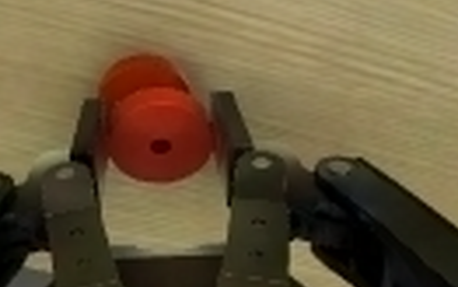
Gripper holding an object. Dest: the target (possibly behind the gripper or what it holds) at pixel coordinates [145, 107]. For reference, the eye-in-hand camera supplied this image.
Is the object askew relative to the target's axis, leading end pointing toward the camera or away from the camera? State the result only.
Toward
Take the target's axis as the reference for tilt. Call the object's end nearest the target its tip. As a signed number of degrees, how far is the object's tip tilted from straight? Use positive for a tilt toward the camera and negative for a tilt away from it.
+9°
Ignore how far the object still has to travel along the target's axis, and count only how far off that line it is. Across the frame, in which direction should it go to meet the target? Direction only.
left
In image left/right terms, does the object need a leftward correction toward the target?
Yes
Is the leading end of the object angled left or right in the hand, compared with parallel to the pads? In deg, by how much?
Unclear from this view: probably between 6 deg left and 24 deg right. A closer look or another angle would help.
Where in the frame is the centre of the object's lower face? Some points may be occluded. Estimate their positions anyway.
[158, 127]
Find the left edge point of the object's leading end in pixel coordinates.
[107, 134]
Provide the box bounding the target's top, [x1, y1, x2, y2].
[97, 63, 192, 148]
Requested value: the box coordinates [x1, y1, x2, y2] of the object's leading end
[107, 86, 210, 165]
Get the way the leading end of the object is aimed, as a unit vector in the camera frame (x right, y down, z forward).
[0.00, -0.54, 0.84]
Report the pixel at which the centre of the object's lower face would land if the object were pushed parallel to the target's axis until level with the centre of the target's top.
[154, 106]
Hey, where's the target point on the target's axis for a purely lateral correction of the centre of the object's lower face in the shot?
[148, 128]
